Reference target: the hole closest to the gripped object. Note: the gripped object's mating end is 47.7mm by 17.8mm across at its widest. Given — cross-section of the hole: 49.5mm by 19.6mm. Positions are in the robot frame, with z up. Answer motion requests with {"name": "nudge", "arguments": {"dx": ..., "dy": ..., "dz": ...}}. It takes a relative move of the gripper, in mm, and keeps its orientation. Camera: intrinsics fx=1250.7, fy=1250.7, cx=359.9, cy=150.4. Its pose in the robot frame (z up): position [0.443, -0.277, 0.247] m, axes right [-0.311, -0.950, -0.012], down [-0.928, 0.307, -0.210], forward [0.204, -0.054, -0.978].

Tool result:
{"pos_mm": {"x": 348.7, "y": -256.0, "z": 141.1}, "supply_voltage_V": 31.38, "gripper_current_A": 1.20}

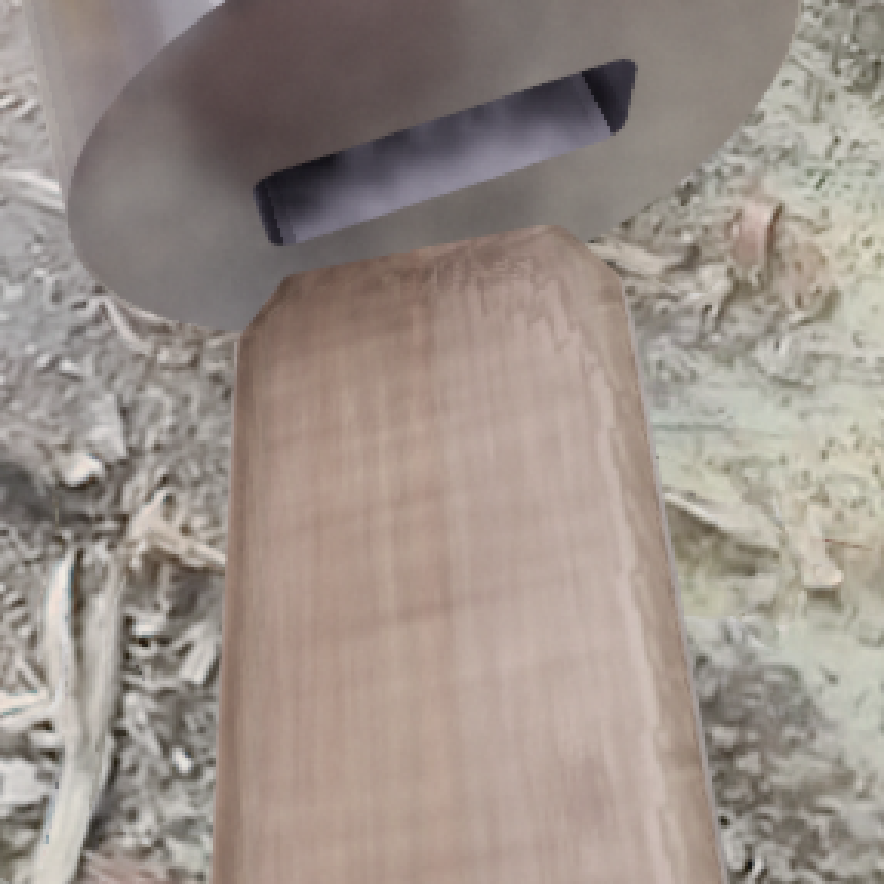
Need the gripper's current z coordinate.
141.1 mm
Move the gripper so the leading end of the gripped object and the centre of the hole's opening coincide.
{"name": "nudge", "arguments": {"dx": 13.4, "dy": -6.8, "dz": 3.2}}
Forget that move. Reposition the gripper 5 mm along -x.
{"name": "nudge", "arguments": {"dx": -5.0, "dy": 0.0, "dz": 0.0}}
